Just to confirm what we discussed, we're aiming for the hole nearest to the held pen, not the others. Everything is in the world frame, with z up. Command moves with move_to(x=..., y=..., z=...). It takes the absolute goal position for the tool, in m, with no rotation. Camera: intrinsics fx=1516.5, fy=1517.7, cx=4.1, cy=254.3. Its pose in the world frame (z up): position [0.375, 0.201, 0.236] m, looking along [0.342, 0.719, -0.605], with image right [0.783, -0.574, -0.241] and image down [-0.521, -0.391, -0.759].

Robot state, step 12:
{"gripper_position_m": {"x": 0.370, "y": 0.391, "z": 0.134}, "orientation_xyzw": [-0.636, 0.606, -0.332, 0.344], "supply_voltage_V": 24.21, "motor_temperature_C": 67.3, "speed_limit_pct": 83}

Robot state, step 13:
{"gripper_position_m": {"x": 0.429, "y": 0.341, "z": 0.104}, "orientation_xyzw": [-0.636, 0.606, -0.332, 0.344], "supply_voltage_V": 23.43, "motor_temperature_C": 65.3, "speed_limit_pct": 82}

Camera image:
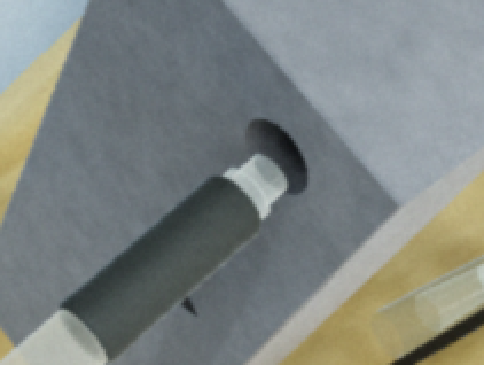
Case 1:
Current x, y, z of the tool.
{"x": 0.429, "y": 0.341, "z": 0.104}
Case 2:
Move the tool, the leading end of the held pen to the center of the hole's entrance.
move_to(x=0.432, y=0.343, z=0.104)
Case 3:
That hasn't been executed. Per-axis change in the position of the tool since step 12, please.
{"x": 0.059, "y": -0.050, "z": -0.030}
